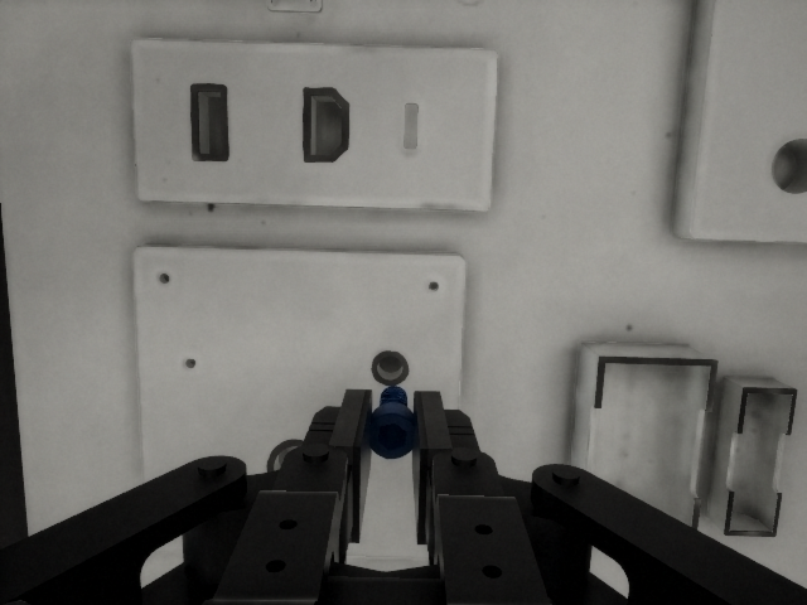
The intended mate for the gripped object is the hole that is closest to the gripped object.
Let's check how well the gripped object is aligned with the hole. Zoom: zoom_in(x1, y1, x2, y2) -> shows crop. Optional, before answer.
zoom_in(330, 340, 460, 470)
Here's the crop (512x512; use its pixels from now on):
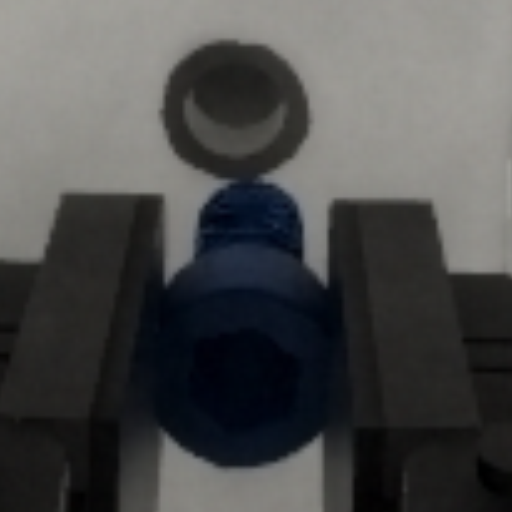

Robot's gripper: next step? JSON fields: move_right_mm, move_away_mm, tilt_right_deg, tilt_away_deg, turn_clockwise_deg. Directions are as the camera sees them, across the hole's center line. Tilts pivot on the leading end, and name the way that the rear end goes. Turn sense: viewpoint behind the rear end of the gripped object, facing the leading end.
{"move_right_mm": -1.9, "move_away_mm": -2.0, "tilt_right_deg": 0, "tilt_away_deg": -1, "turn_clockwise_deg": 0}

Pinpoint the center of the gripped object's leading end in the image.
x=250, y=227

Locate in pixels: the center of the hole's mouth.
x=235, y=111

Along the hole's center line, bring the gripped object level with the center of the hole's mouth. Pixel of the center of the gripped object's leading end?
x=255, y=134

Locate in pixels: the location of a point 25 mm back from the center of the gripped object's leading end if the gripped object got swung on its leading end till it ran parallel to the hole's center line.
x=243, y=350
